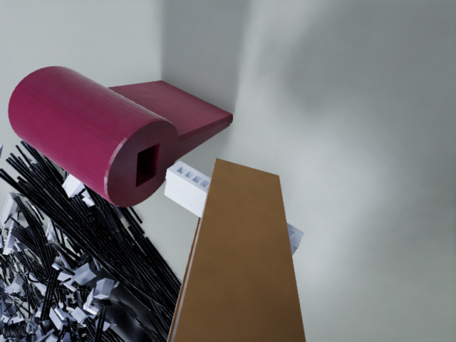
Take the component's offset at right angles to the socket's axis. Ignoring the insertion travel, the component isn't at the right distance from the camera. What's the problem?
It's too far from the camera.

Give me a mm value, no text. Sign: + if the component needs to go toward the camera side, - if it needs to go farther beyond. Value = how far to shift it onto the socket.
4.8

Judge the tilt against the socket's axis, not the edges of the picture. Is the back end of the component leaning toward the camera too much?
No

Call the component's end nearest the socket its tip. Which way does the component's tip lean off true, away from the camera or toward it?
Toward

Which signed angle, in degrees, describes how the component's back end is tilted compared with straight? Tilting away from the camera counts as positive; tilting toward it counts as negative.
+3°
